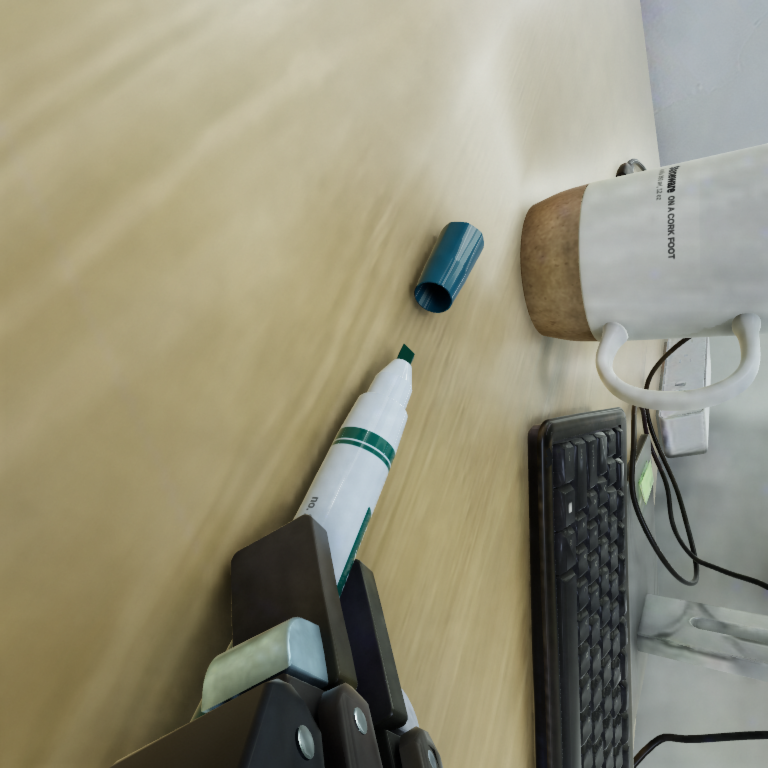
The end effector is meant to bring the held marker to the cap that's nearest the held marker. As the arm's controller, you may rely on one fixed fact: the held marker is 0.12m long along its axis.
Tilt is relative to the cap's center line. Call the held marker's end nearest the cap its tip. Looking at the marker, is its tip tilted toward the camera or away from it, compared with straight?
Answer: toward

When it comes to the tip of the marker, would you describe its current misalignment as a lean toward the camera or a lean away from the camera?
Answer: Toward

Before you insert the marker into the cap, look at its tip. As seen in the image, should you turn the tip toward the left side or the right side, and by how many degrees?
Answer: The right side, 2 degrees

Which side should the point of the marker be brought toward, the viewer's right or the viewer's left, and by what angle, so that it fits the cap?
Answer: The viewer's right, 2°
